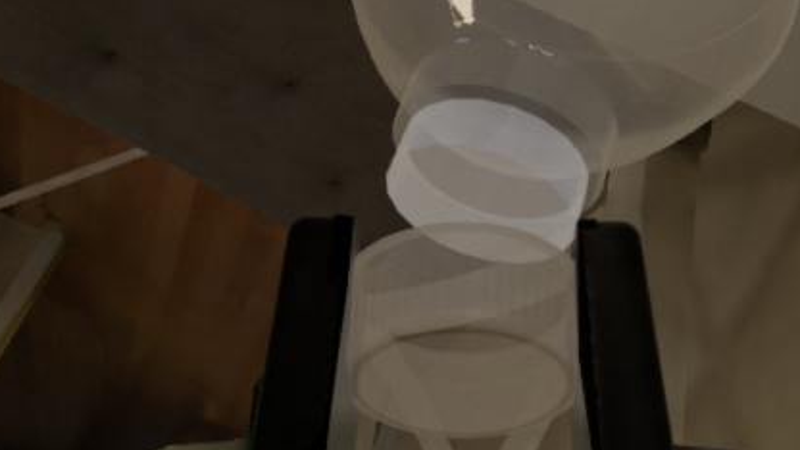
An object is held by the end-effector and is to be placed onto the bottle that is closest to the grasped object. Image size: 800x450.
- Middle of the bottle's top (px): (479, 208)
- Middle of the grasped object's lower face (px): (463, 294)
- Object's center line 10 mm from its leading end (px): (462, 374)
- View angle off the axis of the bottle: 58°
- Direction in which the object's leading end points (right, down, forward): [0.00, -0.74, 0.67]
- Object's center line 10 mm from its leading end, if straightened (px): (436, 374)
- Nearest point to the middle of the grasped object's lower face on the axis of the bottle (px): (462, 255)
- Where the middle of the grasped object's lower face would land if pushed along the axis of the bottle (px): (478, 249)
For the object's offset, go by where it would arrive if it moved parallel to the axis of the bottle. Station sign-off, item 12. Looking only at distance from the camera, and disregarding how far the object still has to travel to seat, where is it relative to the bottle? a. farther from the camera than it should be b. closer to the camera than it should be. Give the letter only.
a
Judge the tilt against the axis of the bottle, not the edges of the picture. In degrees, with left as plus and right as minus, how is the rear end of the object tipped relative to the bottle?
-15°
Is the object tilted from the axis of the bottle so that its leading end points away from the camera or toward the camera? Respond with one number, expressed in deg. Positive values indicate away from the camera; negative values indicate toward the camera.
+7
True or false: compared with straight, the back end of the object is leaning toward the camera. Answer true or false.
true
